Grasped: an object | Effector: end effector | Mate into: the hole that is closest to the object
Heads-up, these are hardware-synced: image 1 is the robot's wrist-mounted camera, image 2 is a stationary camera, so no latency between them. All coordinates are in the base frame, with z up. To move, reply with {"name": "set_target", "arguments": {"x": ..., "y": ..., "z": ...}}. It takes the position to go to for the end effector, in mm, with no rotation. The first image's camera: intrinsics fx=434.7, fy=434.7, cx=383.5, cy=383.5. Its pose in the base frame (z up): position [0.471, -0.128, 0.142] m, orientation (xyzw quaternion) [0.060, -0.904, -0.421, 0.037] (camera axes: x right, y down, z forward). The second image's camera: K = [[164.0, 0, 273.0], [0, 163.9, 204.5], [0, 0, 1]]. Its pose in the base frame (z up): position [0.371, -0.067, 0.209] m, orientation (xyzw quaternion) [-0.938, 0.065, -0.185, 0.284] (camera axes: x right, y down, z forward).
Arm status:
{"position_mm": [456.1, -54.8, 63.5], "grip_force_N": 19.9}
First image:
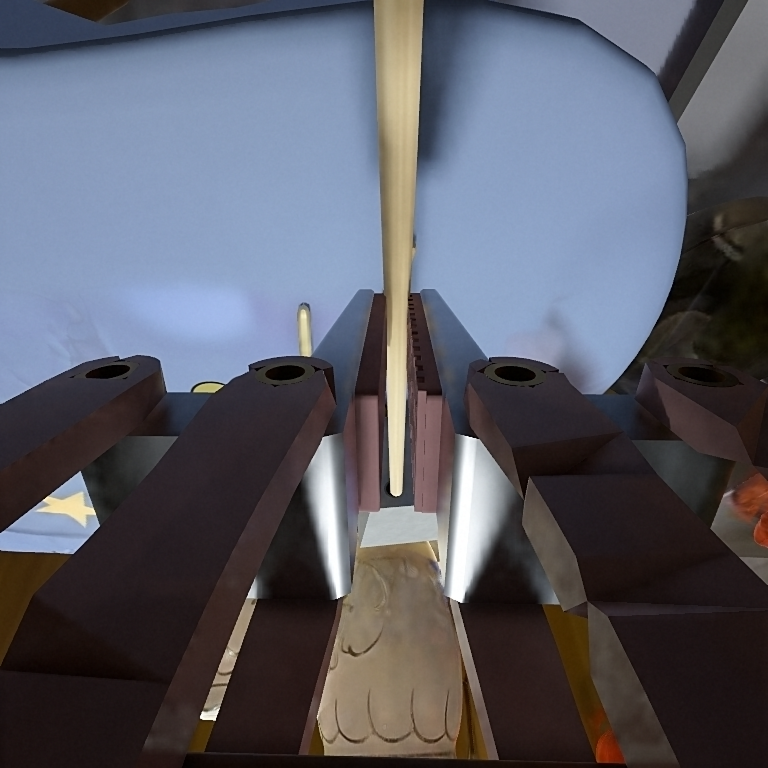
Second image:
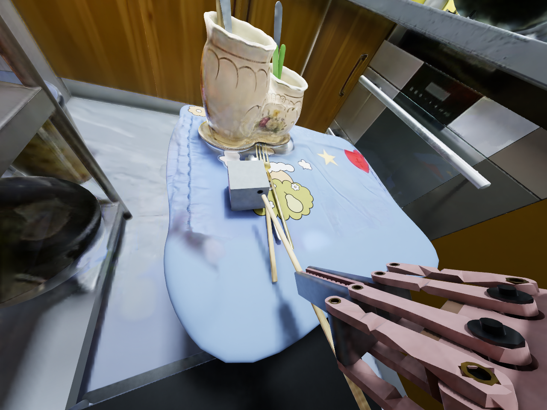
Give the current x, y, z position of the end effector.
[456.1, -54.8, 63.5]

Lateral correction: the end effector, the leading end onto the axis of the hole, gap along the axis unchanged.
{"name": "set_target", "arguments": {"x": 455.6, "y": -54.8, "z": 57.4}}
